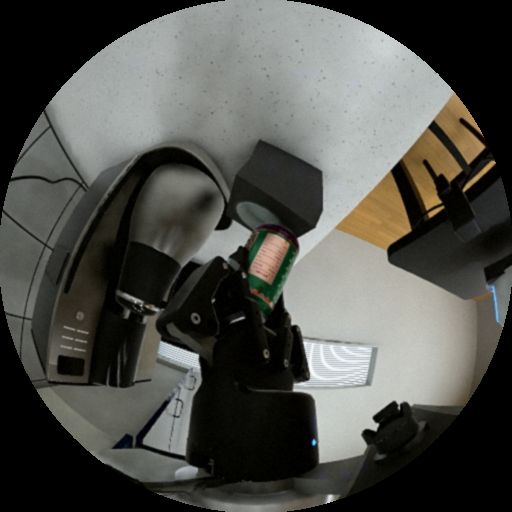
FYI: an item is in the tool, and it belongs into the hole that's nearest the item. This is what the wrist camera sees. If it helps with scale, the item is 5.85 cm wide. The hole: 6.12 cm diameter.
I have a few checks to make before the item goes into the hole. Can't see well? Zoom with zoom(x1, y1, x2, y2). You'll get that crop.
zoom(210, 190, 390, 370)
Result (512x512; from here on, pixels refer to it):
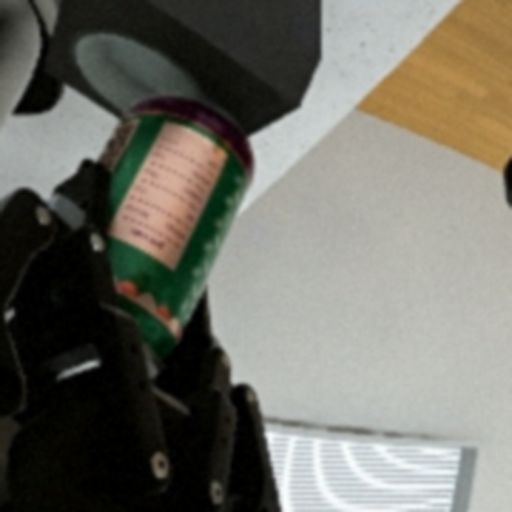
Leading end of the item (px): (191, 139)
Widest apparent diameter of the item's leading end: 128 px
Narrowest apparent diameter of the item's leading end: 80 px
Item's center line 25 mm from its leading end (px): (168, 185)
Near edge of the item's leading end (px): (217, 103)
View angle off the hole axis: 63°
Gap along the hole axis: 10.2 mm
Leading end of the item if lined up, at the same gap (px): (125, 103)
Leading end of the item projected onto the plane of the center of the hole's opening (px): (202, 119)
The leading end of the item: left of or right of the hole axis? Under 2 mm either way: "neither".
Right
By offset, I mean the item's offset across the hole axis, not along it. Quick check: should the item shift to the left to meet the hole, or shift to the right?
It should shift to the left.
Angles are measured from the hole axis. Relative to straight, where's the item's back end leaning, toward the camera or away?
It's leaning toward the camera.
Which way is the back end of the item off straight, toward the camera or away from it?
Toward the camera, by 14°.
